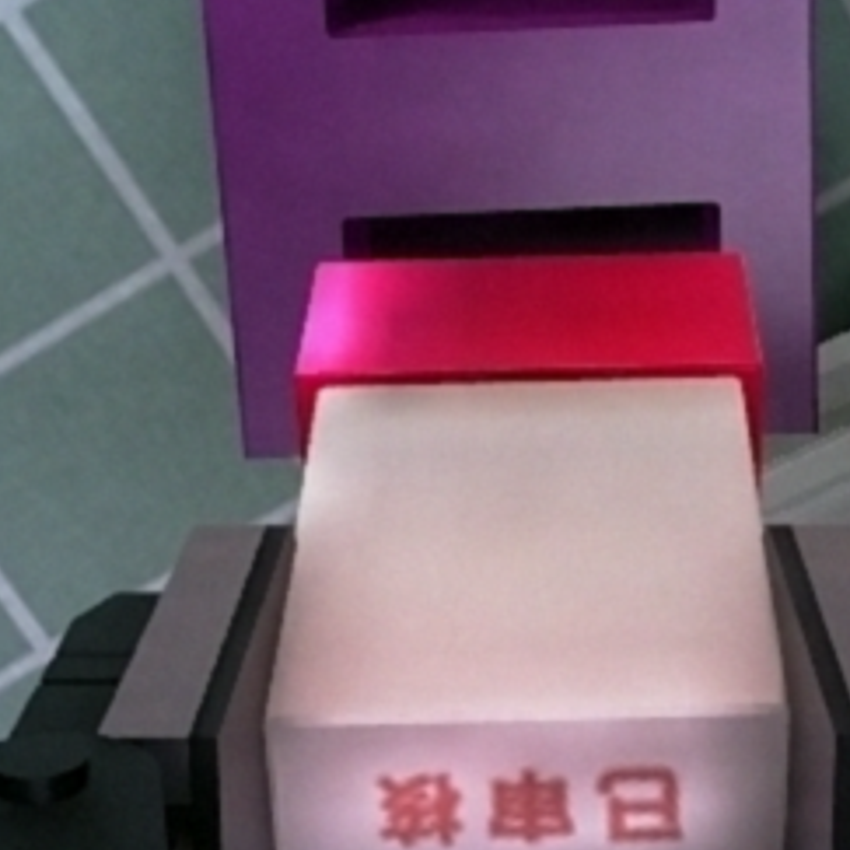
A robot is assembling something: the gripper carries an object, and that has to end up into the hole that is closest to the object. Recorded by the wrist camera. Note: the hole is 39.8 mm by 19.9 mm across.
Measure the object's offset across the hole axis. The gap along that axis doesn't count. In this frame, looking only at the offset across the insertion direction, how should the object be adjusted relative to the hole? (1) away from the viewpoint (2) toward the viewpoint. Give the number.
1

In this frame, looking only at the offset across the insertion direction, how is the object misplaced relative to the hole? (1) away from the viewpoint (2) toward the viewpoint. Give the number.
2

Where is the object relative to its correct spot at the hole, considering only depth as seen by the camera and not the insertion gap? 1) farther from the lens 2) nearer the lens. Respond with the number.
2

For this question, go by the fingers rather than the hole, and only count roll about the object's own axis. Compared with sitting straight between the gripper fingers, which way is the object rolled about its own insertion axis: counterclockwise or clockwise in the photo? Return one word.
counterclockwise

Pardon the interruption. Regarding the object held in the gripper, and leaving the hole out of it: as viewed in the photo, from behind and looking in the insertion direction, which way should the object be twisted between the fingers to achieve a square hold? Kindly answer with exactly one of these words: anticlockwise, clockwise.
clockwise

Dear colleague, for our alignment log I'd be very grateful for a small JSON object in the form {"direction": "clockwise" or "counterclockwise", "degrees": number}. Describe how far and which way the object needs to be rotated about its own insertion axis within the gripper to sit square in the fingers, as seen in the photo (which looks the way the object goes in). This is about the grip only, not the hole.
{"direction": "clockwise", "degrees": 2}

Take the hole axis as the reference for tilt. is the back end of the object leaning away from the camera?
yes
